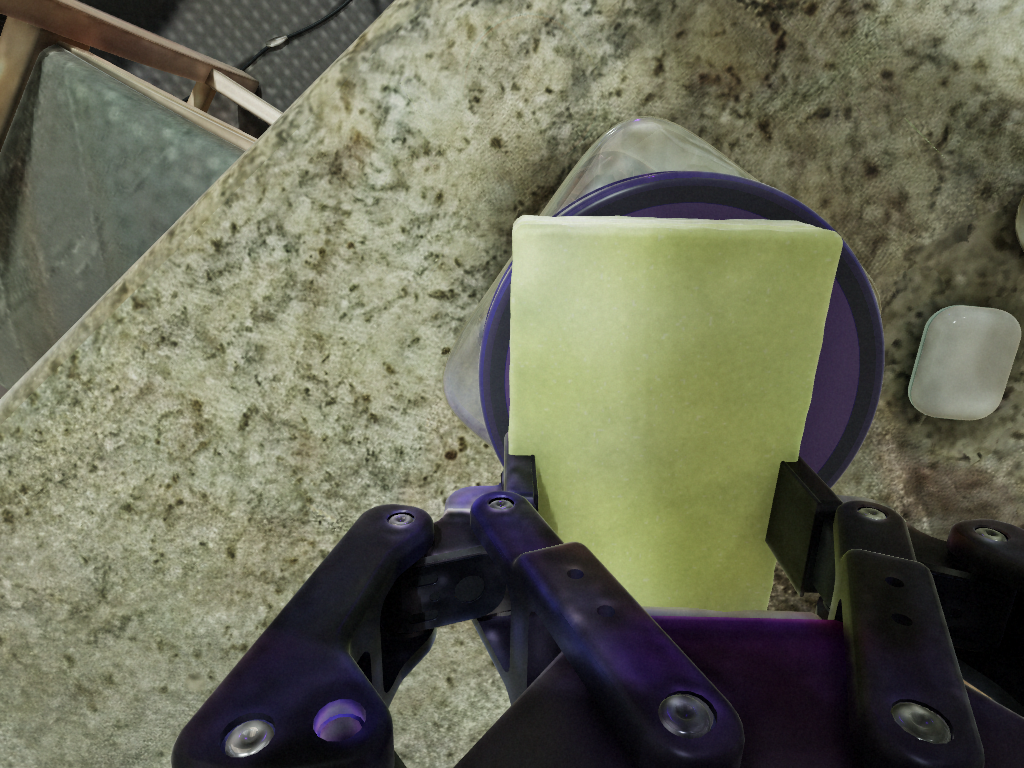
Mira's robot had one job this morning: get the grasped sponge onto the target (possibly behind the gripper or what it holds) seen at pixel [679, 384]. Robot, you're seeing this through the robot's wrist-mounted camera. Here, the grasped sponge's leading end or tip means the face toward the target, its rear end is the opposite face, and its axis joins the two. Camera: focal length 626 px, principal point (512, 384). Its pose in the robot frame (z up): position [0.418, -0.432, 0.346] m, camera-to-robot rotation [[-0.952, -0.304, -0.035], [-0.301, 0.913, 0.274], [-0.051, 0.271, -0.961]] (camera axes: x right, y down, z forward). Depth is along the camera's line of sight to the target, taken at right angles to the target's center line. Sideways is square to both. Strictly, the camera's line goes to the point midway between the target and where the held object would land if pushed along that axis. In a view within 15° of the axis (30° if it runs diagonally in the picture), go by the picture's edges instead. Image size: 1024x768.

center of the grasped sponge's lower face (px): (637, 436)
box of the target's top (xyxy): [482, 176, 885, 559]
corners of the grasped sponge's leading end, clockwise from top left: (512, 213), (805, 218), (734, 611), (507, 605)
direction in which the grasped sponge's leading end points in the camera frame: [0.02, -0.37, 0.93]
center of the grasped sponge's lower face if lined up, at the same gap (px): (688, 397)
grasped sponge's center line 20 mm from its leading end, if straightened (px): (649, 466)
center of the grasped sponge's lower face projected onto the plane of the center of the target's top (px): (631, 421)

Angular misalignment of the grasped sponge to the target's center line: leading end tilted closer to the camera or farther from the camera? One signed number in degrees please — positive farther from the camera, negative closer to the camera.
-6

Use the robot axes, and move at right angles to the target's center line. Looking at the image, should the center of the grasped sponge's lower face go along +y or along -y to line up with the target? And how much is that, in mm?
-y, 14.7 mm

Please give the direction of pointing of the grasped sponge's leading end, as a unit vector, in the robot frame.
[0.06, -0.09, -0.99]

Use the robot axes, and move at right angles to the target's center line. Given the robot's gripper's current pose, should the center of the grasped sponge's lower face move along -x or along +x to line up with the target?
-x

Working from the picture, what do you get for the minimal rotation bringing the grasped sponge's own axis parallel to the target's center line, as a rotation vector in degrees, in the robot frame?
[5, 3, 0]

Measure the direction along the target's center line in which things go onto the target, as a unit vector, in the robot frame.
[0.00, 0.00, -1.00]

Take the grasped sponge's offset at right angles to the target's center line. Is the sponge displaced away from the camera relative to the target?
Yes

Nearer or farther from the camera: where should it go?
nearer
